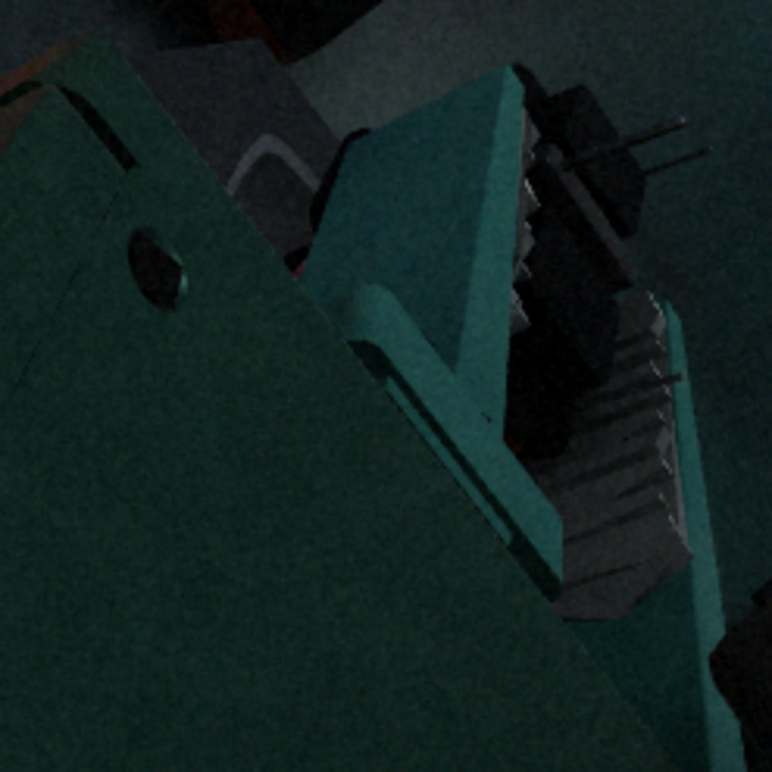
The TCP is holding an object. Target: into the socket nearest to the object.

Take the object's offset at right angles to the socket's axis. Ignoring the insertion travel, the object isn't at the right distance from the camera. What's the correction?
Move it farther from the camera.
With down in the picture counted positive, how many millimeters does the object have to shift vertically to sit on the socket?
-1.8 mm
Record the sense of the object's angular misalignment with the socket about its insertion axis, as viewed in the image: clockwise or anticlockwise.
clockwise
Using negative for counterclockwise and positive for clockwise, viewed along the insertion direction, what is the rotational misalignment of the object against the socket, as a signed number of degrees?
+1.6°
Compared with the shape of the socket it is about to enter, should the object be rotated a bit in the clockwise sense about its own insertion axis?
No
